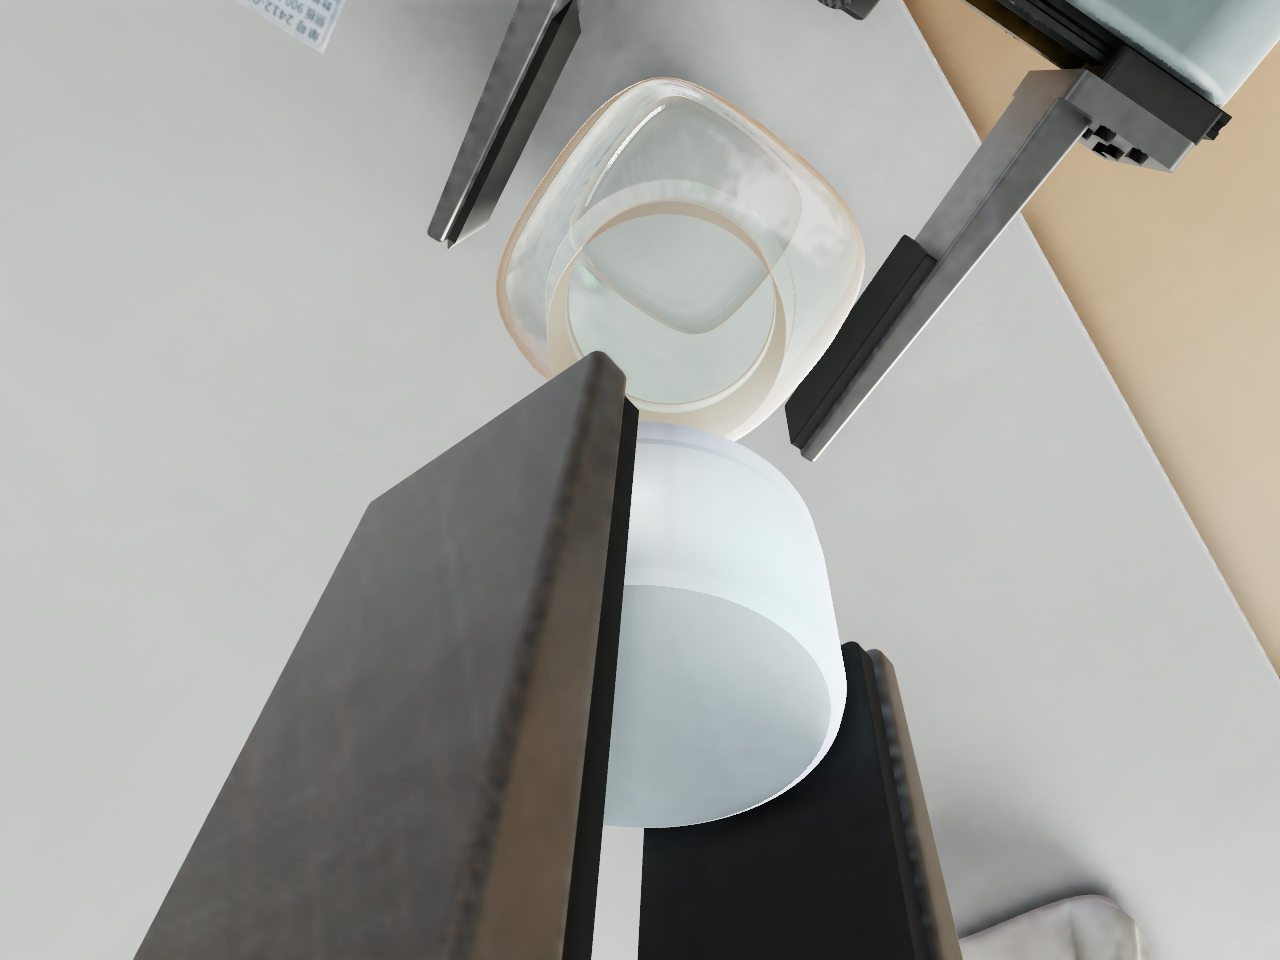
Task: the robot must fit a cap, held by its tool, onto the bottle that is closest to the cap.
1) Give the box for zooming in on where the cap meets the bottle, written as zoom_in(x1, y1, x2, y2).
zoom_in(200, 100, 940, 840)
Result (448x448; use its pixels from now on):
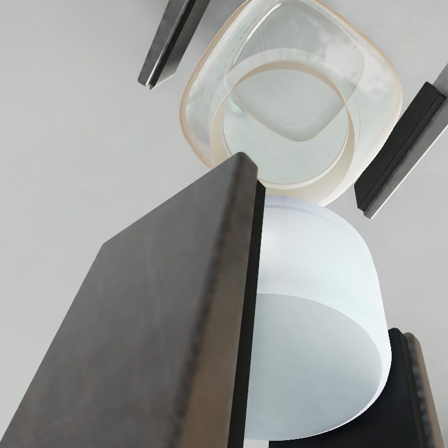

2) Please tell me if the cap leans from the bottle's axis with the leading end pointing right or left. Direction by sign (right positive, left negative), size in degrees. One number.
-4

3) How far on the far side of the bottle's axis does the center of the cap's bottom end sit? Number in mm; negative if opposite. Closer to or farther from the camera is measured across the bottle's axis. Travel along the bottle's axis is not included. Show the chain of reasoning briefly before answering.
Leading end at (268, 281), bottle at (282, 144)
Gap along the axis ≈ 35.5 mm
Pushed straight on, it lands at (276, 214)
Its miss has a component of 70.6 px to the far side
Scale that way ≈ 4.16 px/mm
Offset = 70.6 / 4.16 = 17.0 mm
Answer: +17.0

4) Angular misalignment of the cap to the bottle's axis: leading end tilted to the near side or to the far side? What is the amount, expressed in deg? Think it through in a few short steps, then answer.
Leading end at (268, 281)
20 mm back along its center line: (266, 373)
If it were straight, that would be at (260, 344)
The difference has a component of 31.5 px to the far side
At about 5.76 px/mm, that's 31.5 / 5.76 = 5.5 mm
Its rear end leans asin(5.5 / 20) = 16° that way, so its leading end points to the near side
Answer: Near side, 16°

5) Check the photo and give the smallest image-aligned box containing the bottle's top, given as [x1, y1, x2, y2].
[209, 68, 354, 212]

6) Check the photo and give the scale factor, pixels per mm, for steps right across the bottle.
4.4

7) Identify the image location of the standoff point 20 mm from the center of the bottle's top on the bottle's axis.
(278, 166)

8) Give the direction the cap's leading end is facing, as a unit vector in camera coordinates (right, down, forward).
[0.02, -0.61, 0.79]

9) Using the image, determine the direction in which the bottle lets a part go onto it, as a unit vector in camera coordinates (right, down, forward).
[0.06, -0.36, 0.93]
